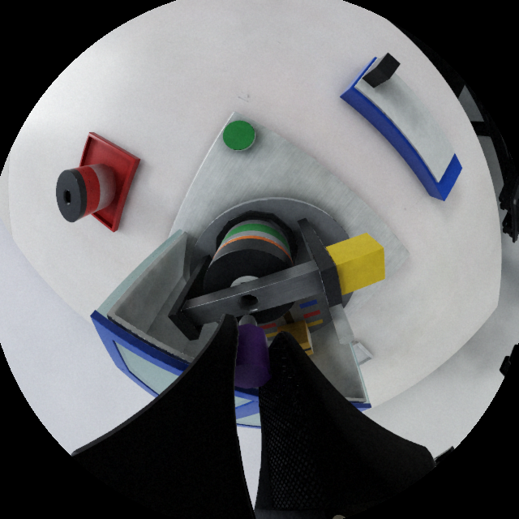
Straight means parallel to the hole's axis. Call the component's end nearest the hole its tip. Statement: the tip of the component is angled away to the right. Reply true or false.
false

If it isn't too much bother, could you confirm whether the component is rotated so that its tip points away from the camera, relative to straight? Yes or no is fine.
Yes

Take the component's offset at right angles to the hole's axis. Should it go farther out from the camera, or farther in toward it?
Farther in toward the camera, 7.2 mm.

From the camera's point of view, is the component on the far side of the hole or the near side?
The far side

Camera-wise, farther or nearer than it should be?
Farther
